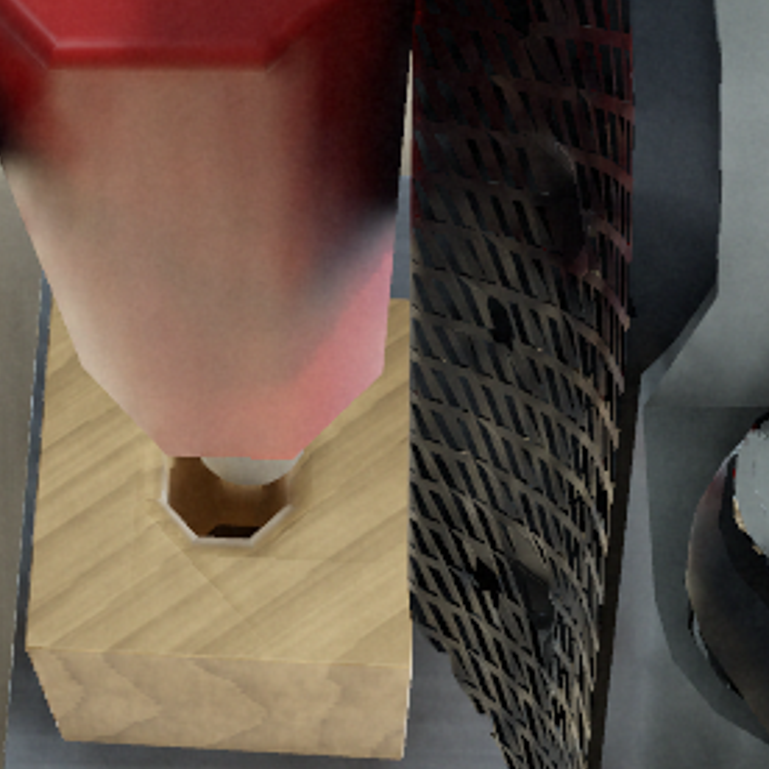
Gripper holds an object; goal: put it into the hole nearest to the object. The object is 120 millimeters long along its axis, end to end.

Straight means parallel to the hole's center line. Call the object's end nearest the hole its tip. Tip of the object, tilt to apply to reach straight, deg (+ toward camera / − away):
7°
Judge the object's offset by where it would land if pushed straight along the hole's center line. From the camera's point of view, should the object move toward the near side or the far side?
Toward the far side.
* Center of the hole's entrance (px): x=225, y=469
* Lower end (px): x=250, y=429
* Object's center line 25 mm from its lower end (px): x=240, y=361
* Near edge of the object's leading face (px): x=256, y=486
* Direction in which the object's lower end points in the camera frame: [0.09, 0.35, 0.93]
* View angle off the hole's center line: 17°
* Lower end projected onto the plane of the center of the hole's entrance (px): x=256, y=498
